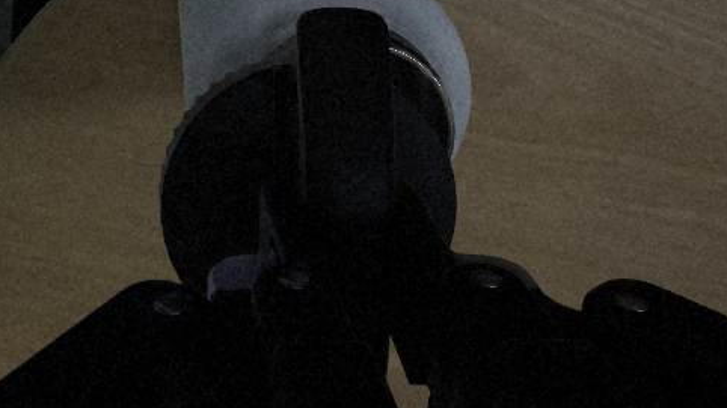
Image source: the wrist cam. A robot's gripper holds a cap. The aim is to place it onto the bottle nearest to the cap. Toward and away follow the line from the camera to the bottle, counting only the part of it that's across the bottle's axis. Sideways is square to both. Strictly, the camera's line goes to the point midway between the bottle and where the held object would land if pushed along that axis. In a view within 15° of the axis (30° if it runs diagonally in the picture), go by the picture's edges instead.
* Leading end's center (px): (296, 190)
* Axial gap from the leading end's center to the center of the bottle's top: 23.8 mm
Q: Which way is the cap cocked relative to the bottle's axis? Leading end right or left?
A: Left
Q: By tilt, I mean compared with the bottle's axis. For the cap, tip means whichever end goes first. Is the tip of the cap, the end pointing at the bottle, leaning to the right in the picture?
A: No
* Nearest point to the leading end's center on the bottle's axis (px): (371, 174)
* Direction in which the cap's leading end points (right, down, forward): [-0.03, -0.11, 0.99]
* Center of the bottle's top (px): (352, 141)
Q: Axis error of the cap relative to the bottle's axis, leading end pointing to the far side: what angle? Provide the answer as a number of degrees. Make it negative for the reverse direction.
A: 9
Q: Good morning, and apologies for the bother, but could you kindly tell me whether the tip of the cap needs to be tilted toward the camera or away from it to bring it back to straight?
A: Toward
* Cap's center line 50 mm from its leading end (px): (334, 246)
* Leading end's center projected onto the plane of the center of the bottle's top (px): (284, 156)
